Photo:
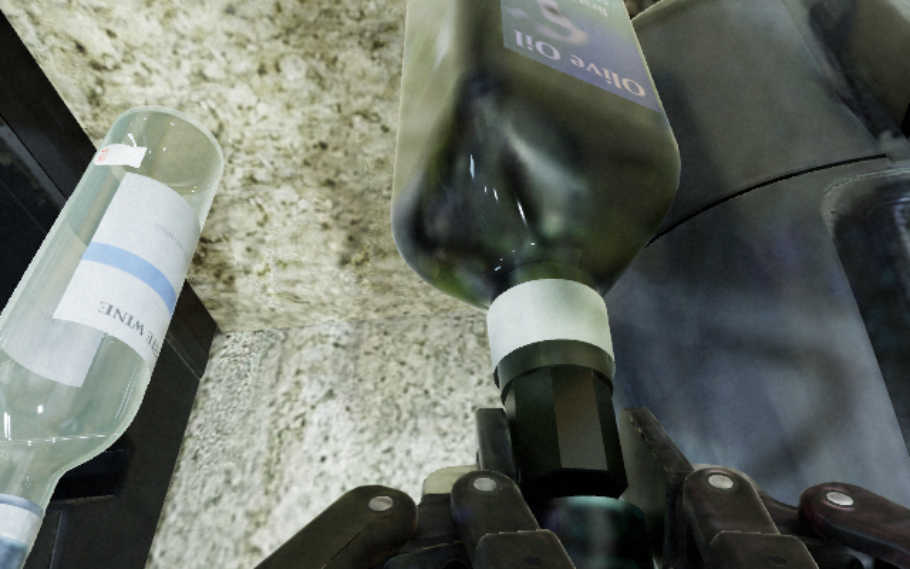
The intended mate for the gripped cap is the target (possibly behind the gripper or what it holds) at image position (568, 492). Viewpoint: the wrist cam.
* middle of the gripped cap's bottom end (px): (574, 522)
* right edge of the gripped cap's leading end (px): (645, 517)
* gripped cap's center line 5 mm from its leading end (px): (576, 545)
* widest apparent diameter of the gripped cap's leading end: 140 px
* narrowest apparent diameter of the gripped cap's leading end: 49 px
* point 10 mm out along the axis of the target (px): (574, 538)
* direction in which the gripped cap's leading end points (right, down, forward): [0.00, -0.77, 0.64]
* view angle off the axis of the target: 67°
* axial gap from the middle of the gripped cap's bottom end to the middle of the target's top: 5 mm
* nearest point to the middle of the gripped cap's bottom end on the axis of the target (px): (570, 513)
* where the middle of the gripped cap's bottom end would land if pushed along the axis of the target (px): (571, 502)
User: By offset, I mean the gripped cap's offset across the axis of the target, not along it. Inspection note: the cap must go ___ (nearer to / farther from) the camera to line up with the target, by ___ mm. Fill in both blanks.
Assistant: Nearer to, 6 mm
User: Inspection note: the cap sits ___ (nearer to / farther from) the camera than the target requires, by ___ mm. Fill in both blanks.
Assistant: Farther from, 6 mm
